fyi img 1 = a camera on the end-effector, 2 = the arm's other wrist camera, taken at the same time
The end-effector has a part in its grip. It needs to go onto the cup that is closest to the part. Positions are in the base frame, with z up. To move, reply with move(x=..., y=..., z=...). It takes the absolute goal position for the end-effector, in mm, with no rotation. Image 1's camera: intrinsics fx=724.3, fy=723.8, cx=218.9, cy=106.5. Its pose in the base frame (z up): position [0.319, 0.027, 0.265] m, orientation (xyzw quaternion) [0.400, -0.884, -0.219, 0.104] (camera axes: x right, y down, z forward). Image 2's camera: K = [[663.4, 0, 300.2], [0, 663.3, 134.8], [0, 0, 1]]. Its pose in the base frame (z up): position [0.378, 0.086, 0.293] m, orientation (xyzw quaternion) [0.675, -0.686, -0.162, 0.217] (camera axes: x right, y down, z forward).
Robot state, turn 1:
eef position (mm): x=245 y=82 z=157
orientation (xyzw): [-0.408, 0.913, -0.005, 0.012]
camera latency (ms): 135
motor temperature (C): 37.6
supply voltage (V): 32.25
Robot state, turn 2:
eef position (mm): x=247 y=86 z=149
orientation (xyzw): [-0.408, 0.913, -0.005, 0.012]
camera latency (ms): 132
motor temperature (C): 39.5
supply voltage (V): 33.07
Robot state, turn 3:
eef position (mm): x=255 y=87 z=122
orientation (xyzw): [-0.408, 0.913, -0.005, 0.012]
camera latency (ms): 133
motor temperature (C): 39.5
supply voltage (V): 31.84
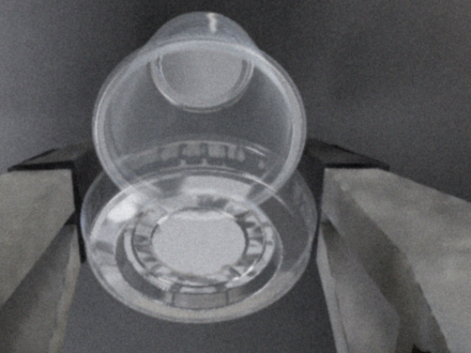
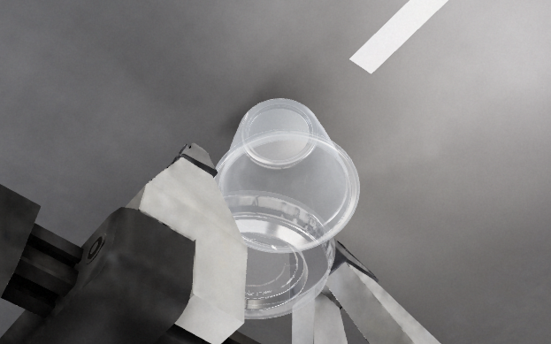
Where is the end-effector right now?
x=255 y=87 z=122
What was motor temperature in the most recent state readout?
39.5 C
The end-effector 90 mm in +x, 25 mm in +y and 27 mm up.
move(x=345, y=112, z=149)
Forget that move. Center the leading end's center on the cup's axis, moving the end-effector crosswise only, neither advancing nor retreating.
move(x=266, y=77, z=122)
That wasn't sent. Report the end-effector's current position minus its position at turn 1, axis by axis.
x=10 y=5 z=-35
